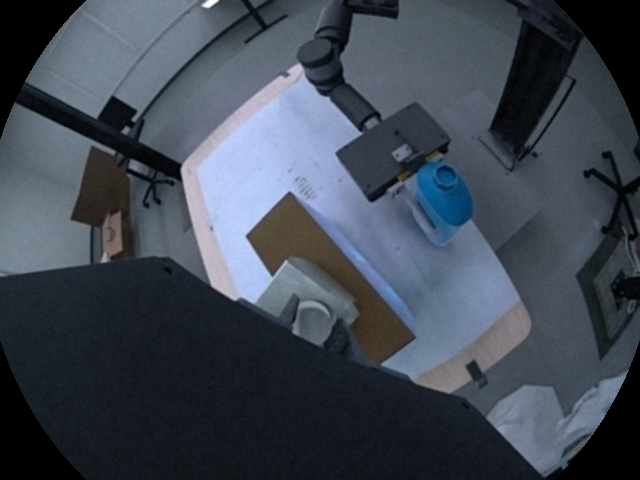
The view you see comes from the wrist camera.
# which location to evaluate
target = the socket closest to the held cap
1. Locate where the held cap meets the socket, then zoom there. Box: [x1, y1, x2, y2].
[270, 270, 370, 370]
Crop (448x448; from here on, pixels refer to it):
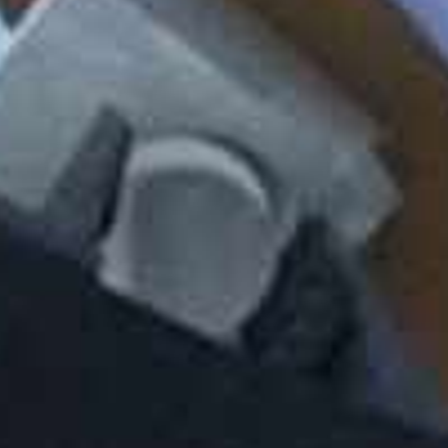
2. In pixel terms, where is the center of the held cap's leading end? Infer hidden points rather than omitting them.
(179, 222)
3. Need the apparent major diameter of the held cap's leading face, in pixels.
176 px
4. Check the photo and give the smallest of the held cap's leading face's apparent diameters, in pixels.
160 px
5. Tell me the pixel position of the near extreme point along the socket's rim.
(199, 135)
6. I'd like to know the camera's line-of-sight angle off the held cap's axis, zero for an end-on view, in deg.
21 deg
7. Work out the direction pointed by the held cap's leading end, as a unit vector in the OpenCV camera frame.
[-0.03, -0.02, 1.00]
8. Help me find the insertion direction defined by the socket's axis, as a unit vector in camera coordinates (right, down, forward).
[-0.04, -0.02, 1.00]
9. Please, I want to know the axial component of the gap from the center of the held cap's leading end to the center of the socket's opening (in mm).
7.6 mm
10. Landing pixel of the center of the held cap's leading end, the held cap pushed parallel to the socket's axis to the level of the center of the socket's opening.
(179, 207)
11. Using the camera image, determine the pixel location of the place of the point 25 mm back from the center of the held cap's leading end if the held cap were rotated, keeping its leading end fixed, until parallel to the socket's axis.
(179, 278)
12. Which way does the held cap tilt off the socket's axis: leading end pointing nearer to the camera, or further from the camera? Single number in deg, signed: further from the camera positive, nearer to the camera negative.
0
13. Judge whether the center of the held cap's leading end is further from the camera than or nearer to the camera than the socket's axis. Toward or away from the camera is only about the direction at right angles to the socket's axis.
Nearer
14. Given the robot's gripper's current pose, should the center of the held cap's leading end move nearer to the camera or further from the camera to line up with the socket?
Further
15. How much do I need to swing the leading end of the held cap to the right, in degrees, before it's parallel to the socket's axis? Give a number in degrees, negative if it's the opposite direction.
-1
